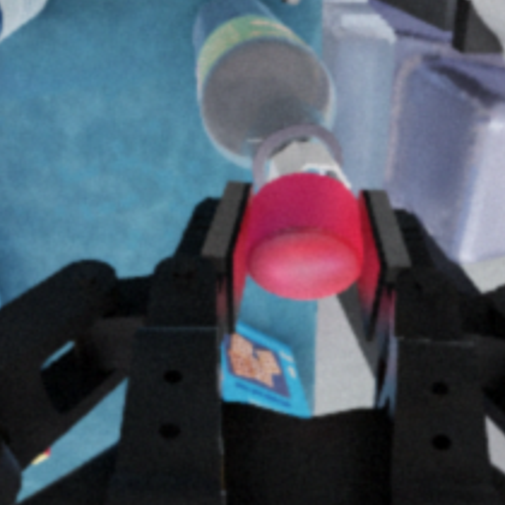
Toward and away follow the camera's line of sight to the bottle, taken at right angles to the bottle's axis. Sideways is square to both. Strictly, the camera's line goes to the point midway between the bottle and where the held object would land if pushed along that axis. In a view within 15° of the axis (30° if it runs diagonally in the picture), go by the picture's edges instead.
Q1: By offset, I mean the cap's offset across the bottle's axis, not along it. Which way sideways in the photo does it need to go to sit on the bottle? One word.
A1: right
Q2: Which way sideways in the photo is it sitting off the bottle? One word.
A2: left
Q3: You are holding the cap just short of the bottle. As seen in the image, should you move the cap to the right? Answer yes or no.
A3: Yes
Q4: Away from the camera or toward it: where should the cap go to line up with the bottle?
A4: Away from it
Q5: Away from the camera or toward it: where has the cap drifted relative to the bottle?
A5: Toward it
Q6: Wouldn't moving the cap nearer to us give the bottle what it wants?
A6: No
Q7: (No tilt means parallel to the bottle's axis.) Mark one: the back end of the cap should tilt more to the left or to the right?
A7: right
